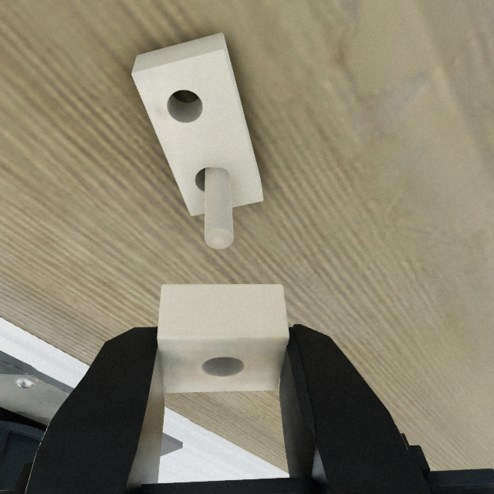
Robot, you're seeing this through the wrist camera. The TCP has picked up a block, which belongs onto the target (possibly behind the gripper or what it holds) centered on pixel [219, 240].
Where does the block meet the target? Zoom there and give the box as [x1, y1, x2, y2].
[120, 140, 360, 380]
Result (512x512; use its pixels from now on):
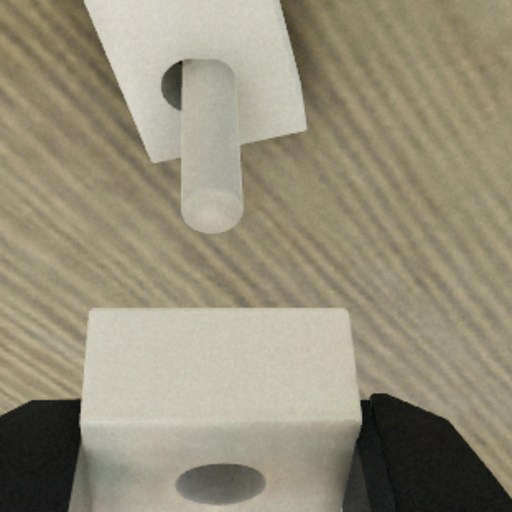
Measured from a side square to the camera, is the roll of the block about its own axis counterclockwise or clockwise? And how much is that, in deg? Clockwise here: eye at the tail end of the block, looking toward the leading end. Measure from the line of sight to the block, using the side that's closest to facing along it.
Clockwise, 2 degrees
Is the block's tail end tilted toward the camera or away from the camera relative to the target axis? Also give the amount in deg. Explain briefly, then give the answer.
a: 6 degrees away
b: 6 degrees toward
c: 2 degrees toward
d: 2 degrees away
If it were straight, the block would be seen about 52° from end-on
It's seen about 58° from end-on
Its tail end leans 58 - 52 = 6° away from the camera, so its leading end points toward the camera
Final answer: a
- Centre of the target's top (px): (212, 213)
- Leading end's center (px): (217, 373)
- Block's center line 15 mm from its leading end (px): (219, 485)
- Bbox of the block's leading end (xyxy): [85, 303, 352, 433]
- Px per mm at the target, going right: 6.8
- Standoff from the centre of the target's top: 30.4 mm
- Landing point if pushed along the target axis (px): (213, 210)
